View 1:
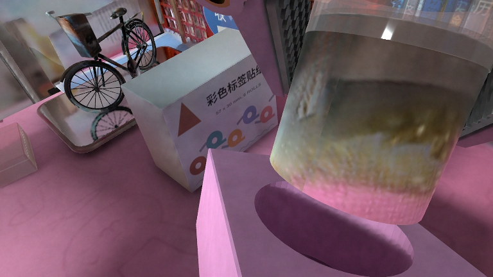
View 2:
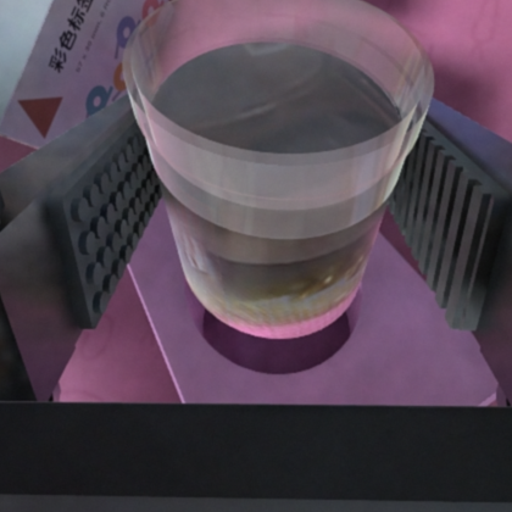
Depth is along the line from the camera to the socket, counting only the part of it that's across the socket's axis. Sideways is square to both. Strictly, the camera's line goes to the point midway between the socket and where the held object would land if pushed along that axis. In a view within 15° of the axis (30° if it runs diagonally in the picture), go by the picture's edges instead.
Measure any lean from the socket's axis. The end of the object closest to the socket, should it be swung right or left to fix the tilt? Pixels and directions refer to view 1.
It should be swung right.

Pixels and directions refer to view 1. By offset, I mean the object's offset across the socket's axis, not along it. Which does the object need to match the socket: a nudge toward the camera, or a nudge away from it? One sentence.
It needs a nudge toward the camera.
